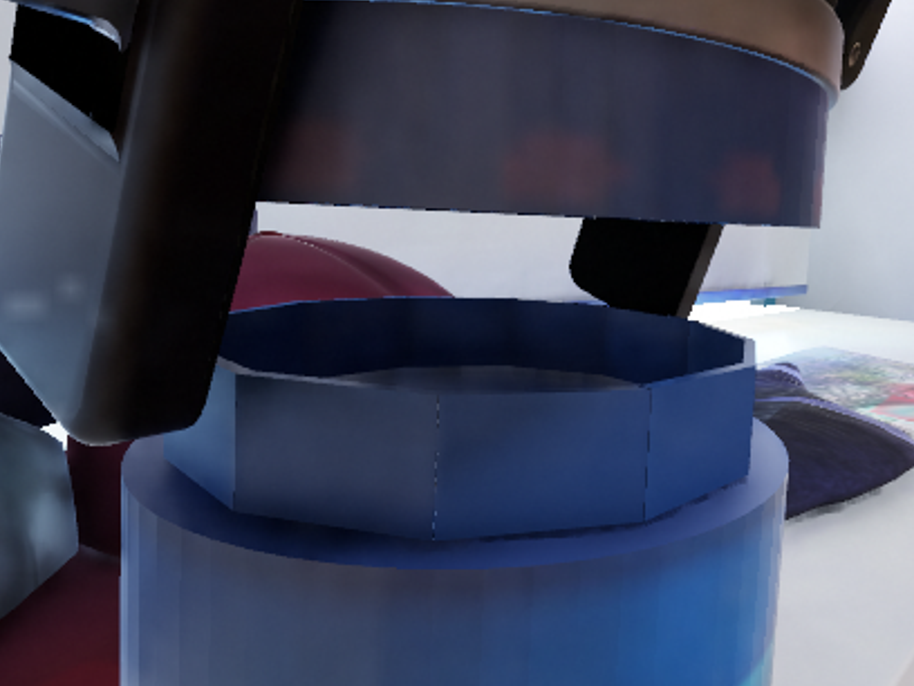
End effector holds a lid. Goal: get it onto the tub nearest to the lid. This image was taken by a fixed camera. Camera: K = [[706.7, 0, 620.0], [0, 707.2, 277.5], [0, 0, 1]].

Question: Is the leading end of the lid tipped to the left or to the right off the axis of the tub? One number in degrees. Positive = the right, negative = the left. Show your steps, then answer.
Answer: Leading end at (494, 213)
10 mm back along its center line: (497, 126)
If it were straight, that would be at (497, 126)
The difference has a component of 0.3 px to the left
At about 8.82 px/mm, that's 0.3 / 8.82 = 0.0 mm
Its tail end leans asin(0.0 / 10) = 0° that way
So: 0
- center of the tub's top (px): (491, 326)
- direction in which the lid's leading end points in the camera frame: [-0.05, 1.00, 0.08]
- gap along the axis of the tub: 13.7 mm
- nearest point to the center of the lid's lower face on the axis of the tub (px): (495, 213)
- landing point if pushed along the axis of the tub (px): (490, 330)
